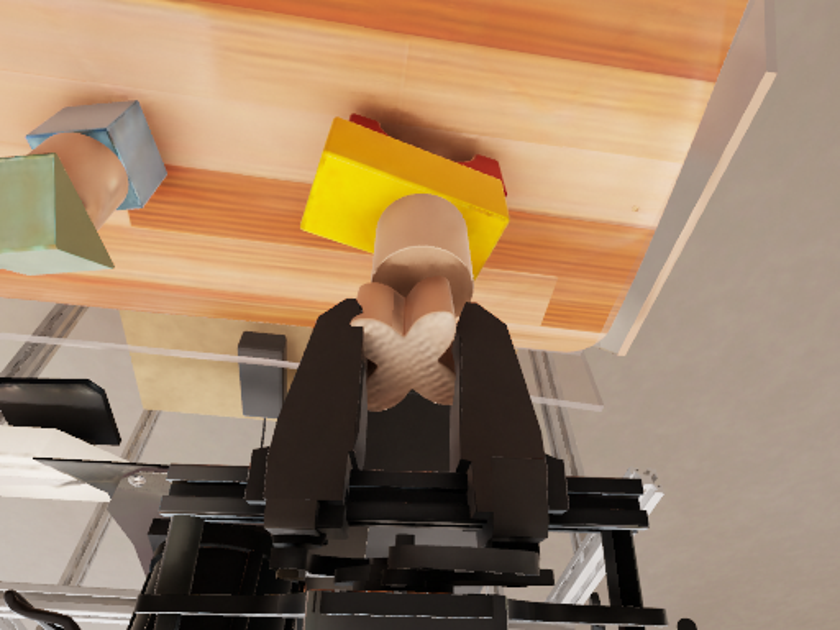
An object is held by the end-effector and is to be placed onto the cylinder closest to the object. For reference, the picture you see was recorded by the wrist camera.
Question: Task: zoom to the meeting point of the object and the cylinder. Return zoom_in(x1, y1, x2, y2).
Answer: zoom_in(320, 190, 560, 430)
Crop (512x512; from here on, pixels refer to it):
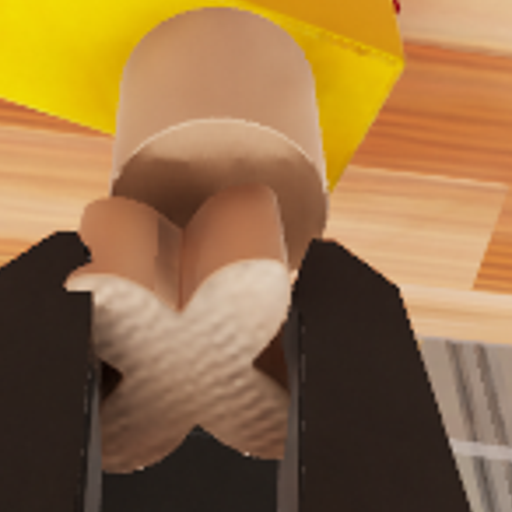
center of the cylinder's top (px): (218, 214)
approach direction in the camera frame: [0.00, -0.63, 0.77]
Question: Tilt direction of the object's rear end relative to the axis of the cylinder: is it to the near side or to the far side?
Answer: near side
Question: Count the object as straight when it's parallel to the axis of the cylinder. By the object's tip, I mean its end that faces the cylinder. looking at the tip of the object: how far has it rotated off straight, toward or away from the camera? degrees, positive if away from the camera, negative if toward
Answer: +16°
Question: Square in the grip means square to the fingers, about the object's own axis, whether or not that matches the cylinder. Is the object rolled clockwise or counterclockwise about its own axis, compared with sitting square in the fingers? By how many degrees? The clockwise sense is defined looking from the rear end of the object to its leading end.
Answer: 10° counterclockwise
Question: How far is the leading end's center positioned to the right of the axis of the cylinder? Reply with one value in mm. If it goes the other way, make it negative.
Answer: -3
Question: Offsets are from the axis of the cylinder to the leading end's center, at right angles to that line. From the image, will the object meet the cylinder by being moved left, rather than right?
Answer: No
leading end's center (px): (191, 282)
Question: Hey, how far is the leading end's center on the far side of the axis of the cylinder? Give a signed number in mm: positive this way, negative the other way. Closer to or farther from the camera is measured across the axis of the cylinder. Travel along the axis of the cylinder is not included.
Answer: 7
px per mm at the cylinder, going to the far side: 6.2
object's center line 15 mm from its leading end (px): (190, 333)
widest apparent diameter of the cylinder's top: 221 px
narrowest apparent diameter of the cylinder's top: 178 px
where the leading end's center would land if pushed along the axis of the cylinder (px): (191, 256)
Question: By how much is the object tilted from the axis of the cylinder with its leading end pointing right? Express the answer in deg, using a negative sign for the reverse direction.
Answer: 0
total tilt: 17°
